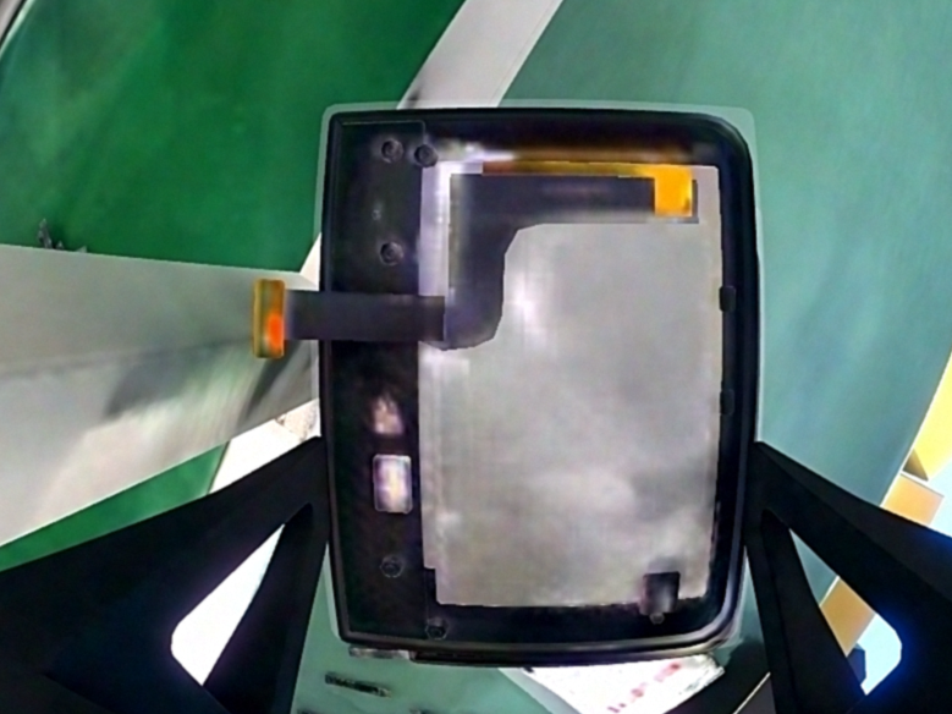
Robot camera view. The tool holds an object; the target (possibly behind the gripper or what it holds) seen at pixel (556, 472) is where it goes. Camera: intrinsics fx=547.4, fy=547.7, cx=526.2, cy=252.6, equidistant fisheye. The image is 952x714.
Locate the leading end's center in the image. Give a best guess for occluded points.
[538, 398]
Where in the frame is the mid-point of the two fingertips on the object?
[538, 471]
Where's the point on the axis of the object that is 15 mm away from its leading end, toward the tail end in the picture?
[540, 412]
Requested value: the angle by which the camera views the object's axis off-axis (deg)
10
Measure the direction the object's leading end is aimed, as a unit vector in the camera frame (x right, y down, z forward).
[0.00, 0.09, 1.00]
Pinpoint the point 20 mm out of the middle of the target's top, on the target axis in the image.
[560, 502]
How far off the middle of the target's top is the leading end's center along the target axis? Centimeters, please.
1.3 cm
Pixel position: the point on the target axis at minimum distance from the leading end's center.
[558, 490]
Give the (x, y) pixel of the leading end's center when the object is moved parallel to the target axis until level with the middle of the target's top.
[538, 389]
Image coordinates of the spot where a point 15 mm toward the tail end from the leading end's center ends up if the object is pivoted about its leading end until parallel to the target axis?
[539, 413]
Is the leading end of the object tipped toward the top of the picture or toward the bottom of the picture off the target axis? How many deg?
1 degree down
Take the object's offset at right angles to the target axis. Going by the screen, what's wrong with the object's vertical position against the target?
It's high
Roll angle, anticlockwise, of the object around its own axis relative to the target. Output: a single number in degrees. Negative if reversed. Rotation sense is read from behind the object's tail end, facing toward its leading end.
-1
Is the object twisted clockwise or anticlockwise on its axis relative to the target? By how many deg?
1 degree clockwise
